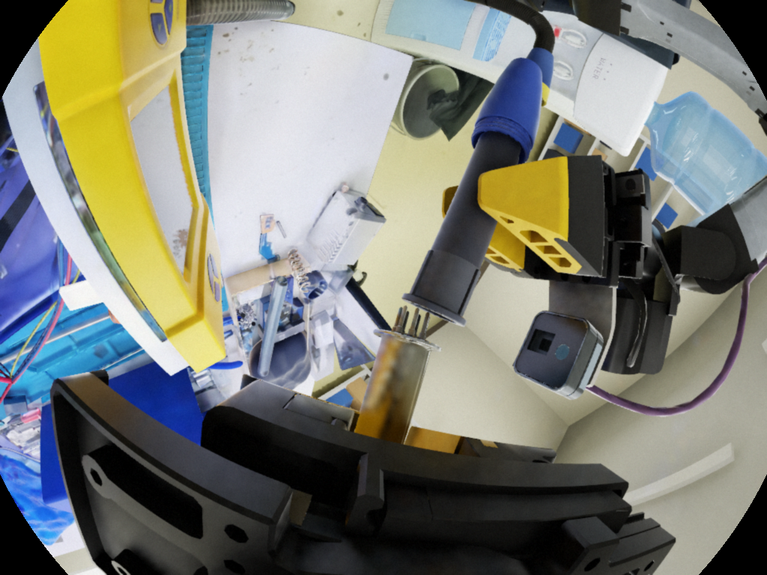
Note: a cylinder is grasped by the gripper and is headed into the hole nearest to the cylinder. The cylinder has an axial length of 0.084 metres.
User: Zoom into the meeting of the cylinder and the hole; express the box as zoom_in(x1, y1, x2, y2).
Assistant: zoom_in(350, 290, 520, 460)
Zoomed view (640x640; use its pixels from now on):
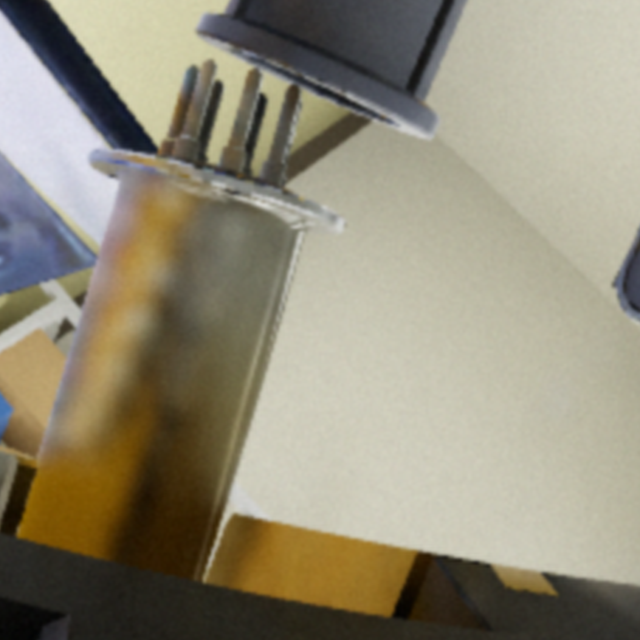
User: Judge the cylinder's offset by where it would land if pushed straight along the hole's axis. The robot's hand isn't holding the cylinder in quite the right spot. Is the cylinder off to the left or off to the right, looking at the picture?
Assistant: It's off to the left.
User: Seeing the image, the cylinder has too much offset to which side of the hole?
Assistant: The left
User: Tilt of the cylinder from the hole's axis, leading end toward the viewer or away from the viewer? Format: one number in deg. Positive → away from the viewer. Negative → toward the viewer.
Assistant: 10
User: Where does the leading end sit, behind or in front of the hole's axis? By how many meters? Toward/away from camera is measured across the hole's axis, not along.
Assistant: Unclear from this view: probably between 0.007 m in front and 0.016 m behind. I'd look again from closer, or from another side.
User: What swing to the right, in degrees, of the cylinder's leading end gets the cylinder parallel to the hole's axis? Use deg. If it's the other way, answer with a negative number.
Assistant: 10
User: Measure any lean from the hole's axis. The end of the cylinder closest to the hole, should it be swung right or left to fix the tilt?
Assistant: It should be swung right.
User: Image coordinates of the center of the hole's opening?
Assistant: (312, 87)
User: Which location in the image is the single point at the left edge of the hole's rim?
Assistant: (228, 48)
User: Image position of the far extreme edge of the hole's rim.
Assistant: (308, 90)
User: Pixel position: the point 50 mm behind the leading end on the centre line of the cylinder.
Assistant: (121, 517)
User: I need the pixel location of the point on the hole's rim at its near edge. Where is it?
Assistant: (317, 83)
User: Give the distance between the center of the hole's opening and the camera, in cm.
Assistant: 12.7 cm
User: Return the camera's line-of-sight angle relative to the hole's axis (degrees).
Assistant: 87 degrees
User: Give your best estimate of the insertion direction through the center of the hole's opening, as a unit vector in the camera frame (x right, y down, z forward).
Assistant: [0.42, -0.90, 0.06]
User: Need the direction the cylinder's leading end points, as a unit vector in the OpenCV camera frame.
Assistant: [0.28, -0.93, 0.25]
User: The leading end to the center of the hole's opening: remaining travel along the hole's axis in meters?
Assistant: 0.002 m
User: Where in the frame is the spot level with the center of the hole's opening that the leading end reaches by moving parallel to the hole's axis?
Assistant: (257, 59)
